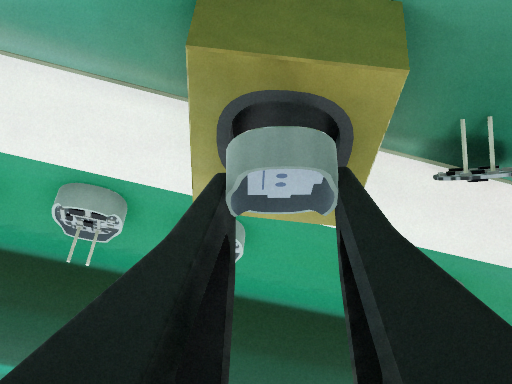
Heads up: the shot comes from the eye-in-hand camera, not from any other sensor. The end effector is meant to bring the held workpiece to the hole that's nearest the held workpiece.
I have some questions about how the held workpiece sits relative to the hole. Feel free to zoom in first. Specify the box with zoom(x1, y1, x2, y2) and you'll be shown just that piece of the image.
zoom(130, 0, 410, 280)
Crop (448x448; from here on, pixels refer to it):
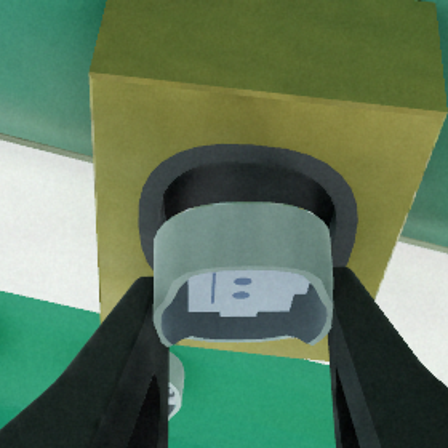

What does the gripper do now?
Tilt the held workpiece's back end 5.9° to the left and 14.2° nearer to the camera, pivoting on its leading end. Move the held workpiece 11.3 mm further from the camera. Then slide it straight in.

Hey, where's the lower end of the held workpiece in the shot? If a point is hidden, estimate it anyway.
(240, 247)

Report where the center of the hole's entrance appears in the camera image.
(245, 234)

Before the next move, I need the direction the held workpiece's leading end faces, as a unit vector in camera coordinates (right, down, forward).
[-0.01, -0.93, 0.37]

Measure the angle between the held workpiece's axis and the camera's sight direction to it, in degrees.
64.4°

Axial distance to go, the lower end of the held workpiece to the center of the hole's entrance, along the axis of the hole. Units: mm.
12.4 mm

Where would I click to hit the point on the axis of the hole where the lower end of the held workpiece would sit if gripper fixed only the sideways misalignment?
(241, 294)

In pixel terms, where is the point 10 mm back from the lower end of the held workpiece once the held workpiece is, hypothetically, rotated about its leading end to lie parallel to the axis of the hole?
(236, 303)

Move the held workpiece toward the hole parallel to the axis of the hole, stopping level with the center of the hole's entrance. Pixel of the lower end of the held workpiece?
(245, 185)
